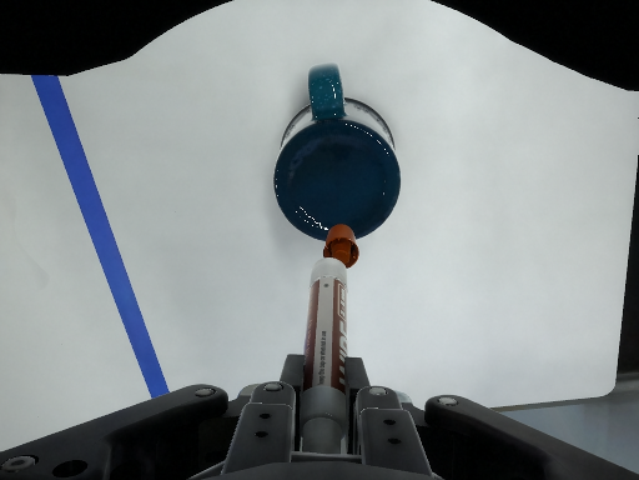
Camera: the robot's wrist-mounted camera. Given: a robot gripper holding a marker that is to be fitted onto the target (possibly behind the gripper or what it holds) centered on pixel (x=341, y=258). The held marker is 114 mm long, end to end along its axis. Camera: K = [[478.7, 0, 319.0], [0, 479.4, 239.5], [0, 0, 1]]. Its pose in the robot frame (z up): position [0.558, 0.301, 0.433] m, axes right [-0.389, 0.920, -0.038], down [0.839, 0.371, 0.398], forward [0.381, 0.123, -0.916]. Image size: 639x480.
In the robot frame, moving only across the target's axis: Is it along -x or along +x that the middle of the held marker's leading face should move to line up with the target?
-x
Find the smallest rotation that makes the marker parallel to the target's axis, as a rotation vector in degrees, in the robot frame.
[2, -6, 0]
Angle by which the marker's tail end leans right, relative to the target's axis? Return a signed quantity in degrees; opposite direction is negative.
0
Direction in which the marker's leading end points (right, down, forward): [0.04, -0.49, 0.87]
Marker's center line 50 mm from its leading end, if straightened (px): (326,331)
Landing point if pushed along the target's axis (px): (329,263)
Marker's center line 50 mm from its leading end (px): (326,342)
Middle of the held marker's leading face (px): (329,272)
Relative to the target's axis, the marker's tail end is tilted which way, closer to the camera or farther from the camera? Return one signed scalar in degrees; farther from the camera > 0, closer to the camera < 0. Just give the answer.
6
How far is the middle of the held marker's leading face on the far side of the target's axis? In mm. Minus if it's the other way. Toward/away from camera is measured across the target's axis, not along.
3.0
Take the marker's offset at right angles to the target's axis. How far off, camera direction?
3.0 mm too far from the camera.
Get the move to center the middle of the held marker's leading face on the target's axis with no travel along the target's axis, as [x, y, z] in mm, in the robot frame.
[-5.0, 4.2, 0.0]
